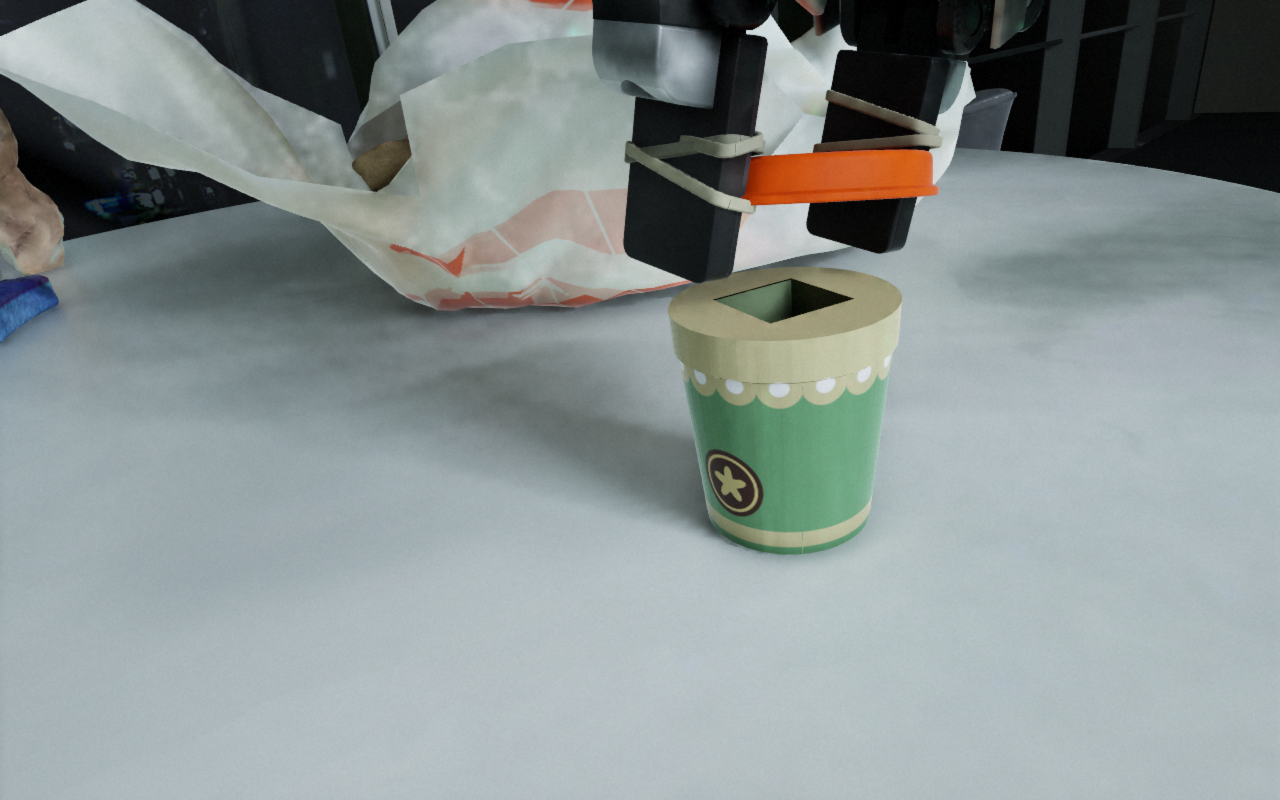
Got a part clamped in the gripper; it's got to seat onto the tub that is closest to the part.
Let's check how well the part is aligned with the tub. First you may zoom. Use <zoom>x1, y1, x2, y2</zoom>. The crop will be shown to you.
<zoom>520, 40, 960, 480</zoom>
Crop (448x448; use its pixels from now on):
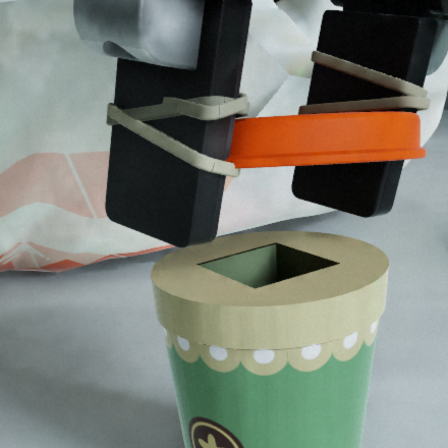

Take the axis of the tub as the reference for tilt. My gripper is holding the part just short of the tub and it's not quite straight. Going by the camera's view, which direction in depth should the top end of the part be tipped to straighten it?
Toward the camera

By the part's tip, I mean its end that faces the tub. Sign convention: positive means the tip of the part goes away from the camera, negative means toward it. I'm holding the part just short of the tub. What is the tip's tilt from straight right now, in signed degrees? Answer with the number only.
-11

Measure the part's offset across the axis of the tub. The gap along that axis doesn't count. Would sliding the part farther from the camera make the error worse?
No

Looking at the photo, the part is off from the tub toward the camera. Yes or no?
Yes

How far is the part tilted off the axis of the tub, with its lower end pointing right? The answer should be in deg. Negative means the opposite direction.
-1

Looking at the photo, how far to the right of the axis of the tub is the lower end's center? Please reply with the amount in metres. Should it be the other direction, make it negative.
0.0024

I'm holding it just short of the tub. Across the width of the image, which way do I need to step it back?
To the left.

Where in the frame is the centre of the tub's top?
[266, 263]

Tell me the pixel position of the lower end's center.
[276, 164]

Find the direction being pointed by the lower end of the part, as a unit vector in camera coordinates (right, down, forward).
[0.05, 0.97, 0.26]

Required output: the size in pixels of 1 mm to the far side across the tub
1.6

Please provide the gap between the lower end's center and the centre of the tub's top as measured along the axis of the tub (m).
0.0198 m

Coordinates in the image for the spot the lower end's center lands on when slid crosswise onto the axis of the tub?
[263, 163]

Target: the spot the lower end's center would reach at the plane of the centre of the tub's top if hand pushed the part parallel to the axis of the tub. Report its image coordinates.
[278, 266]
